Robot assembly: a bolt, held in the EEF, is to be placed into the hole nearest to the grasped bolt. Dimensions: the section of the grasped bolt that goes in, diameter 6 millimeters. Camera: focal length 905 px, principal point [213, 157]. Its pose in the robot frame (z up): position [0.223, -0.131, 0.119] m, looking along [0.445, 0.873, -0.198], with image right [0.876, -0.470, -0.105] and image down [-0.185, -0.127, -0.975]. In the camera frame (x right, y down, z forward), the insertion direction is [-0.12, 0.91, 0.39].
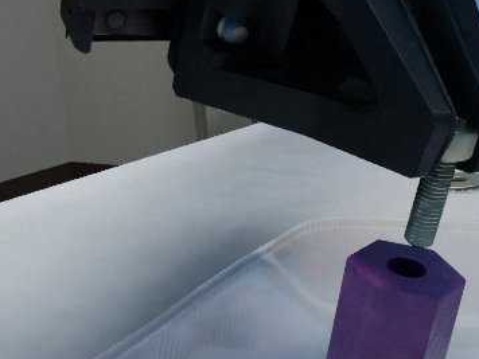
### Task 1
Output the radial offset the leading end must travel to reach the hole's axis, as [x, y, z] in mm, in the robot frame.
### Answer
[0.5, 1.8, 0.5]
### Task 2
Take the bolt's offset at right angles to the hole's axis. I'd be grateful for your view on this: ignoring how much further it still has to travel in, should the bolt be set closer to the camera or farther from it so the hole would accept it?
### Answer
farther
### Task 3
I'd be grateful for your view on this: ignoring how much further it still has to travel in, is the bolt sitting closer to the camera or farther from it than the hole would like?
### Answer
closer
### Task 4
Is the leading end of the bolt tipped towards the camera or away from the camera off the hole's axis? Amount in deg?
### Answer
Away, 4.3 degrees
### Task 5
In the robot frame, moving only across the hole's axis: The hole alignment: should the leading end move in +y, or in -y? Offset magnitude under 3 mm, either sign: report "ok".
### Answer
ok
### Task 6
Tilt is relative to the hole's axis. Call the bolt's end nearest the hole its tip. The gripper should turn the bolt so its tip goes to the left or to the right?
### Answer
So the tip goes to the right.
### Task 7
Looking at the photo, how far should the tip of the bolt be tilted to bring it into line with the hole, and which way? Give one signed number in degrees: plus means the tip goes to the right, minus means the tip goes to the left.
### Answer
2.3°
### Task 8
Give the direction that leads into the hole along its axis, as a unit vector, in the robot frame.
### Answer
[-0.10, 0.28, -0.95]
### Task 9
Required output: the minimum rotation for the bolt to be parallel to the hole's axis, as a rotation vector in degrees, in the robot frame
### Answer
[-5, 1, 1]
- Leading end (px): [417, 241]
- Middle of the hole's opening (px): [406, 267]
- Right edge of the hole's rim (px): [426, 272]
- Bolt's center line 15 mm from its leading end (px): [436, 176]
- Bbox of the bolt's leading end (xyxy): [403, 233, 432, 250]
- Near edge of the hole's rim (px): [404, 276]
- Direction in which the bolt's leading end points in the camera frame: [-0.14, 0.88, 0.46]
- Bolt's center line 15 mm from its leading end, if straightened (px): [434, 173]
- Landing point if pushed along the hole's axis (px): [410, 272]
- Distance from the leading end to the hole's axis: 2 mm
